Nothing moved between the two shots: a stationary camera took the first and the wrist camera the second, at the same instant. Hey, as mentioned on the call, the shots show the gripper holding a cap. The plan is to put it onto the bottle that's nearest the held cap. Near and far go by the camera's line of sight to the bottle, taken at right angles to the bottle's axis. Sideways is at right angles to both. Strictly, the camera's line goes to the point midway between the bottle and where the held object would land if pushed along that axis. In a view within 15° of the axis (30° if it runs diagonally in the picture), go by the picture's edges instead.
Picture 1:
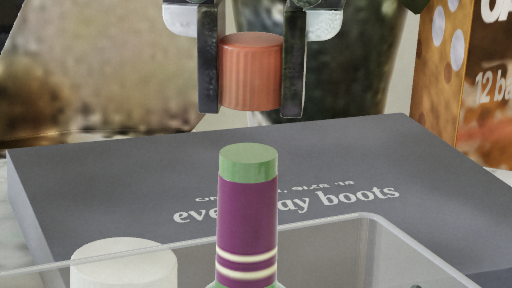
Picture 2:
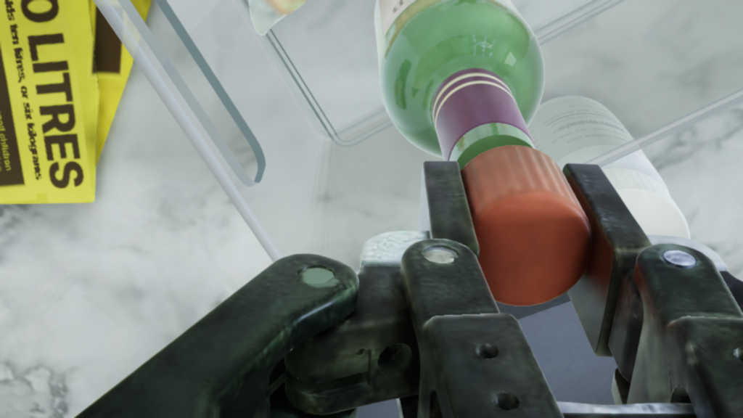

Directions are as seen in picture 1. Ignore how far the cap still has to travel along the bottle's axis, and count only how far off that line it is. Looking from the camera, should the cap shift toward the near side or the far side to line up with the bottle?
Far side
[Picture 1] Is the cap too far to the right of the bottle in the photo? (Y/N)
Y
